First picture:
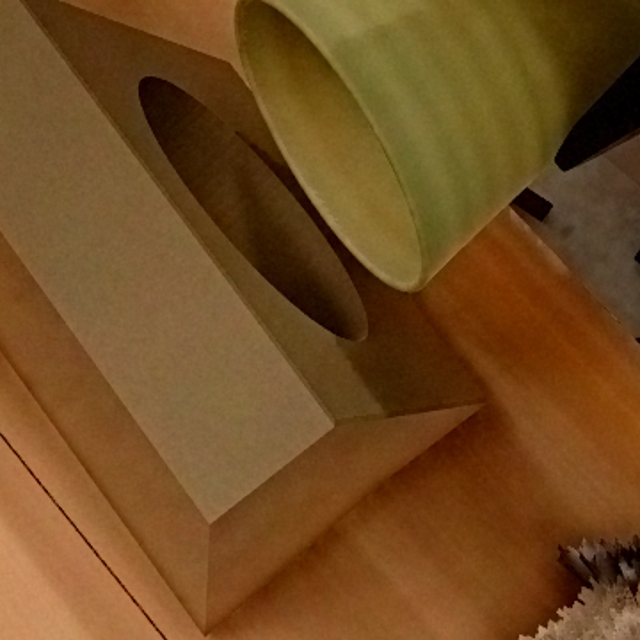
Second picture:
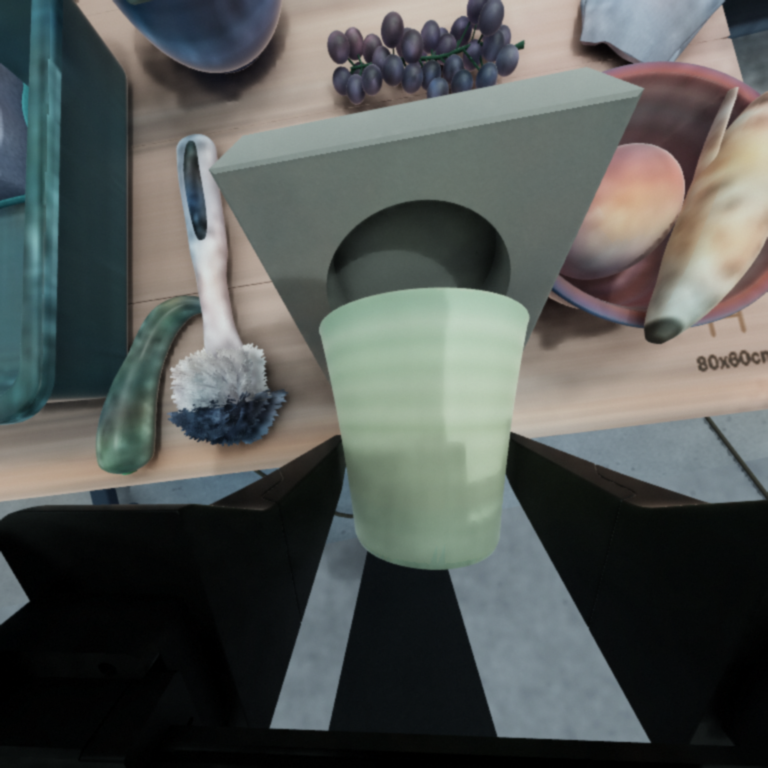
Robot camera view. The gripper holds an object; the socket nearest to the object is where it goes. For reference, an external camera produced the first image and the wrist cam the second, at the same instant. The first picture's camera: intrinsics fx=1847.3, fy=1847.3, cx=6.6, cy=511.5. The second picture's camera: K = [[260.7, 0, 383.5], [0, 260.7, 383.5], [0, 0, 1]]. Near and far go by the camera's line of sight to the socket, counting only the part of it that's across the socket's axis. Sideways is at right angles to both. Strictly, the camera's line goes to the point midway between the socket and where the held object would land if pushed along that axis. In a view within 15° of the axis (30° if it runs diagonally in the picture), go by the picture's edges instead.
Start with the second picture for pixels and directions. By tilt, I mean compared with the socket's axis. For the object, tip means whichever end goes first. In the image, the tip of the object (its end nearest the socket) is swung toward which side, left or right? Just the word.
right
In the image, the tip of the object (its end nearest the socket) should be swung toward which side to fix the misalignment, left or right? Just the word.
left
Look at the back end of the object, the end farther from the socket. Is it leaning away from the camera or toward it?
Away
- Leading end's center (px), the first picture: (325, 146)
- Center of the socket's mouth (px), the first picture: (256, 207)
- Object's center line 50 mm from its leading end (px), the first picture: (507, 34)
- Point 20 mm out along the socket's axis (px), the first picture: (321, 150)
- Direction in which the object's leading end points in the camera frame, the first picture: [-0.85, 0.53, -0.02]
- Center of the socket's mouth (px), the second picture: (415, 300)
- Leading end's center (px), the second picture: (418, 333)
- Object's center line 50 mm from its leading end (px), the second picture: (422, 457)
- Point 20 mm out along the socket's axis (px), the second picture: (418, 331)
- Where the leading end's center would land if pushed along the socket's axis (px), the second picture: (415, 299)
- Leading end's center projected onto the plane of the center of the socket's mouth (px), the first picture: (255, 207)
